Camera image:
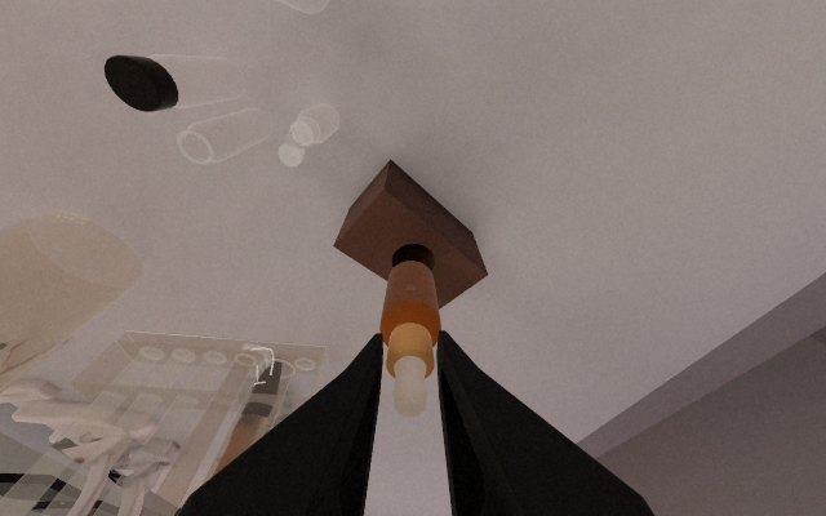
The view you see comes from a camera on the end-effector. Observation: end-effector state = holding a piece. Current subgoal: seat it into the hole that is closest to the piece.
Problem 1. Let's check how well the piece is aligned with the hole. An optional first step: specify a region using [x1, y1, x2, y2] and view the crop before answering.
[270, 166, 620, 516]
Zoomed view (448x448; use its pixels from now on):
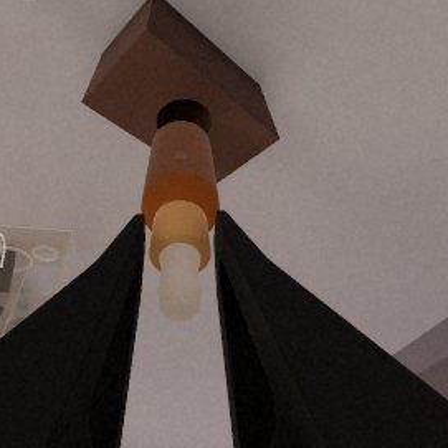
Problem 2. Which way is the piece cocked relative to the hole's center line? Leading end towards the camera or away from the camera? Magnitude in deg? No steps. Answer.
Away, 13°
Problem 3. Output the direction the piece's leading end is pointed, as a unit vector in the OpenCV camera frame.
[0.00, -0.40, 0.92]
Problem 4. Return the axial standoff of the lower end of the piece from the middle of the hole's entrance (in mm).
18.8 mm
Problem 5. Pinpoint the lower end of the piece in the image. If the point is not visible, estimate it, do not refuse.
(180, 146)
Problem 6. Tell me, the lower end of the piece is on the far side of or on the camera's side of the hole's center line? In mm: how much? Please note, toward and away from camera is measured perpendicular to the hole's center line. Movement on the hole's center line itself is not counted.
Camera's side, 0.2 mm
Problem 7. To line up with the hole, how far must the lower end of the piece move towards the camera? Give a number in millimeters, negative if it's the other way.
-0.2
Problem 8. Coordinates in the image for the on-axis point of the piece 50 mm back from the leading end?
(180, 216)
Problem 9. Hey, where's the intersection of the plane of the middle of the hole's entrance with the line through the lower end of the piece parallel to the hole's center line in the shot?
(180, 122)
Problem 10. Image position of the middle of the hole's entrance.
(184, 122)
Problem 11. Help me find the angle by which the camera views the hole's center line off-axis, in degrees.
37°
